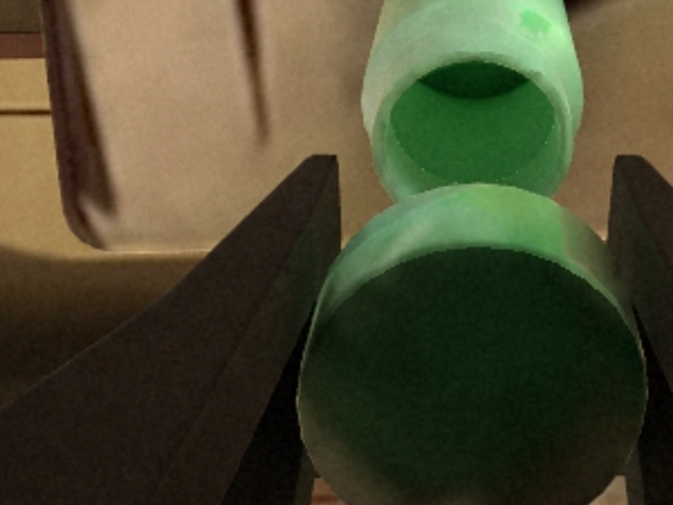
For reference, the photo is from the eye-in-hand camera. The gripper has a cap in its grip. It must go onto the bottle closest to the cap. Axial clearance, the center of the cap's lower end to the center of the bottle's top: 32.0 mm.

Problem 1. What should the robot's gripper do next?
Shift the cap 2.1 mm nearer to the camera. Then slide it straight on.
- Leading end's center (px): x=474, y=324
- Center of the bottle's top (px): x=473, y=146
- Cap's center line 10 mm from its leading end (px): x=474, y=397
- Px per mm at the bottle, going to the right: 8.2
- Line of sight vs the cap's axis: 34.9 deg
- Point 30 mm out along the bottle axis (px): x=472, y=291
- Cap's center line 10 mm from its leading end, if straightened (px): x=474, y=397
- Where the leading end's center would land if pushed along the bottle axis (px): x=474, y=162
